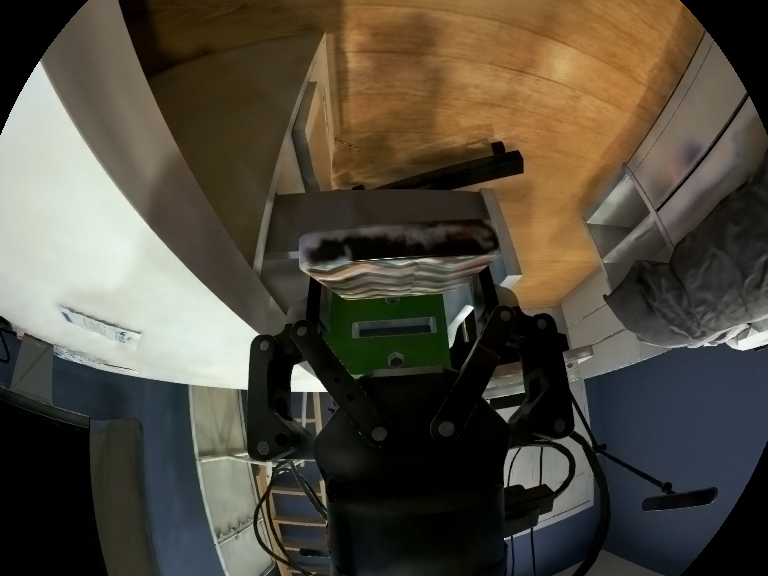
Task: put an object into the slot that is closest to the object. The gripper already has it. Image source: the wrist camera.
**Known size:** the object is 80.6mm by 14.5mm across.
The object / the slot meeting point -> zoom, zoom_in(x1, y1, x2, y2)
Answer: zoom_in(160, 100, 500, 440)
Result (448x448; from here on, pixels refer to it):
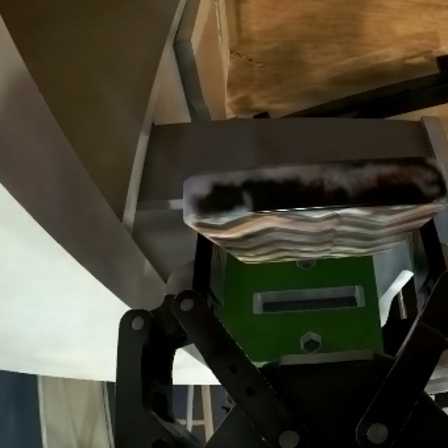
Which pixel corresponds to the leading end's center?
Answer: [315, 246]
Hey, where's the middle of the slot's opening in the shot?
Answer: [308, 299]
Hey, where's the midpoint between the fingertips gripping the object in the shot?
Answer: [312, 192]
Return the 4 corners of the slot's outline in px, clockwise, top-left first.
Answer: [257, 293], [358, 286], [360, 306], [257, 313]
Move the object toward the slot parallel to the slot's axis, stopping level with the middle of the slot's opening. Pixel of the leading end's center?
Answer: [318, 300]
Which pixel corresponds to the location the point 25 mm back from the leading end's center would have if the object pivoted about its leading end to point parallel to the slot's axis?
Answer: [313, 224]
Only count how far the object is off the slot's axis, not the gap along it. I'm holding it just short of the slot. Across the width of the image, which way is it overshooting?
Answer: To the right.
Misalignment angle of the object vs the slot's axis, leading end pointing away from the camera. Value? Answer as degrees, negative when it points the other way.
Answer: 15.6
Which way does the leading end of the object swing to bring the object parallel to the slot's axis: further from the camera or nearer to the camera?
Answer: Nearer
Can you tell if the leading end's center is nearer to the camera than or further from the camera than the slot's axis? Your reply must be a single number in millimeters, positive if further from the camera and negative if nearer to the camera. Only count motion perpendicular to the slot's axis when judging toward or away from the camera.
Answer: -1.0
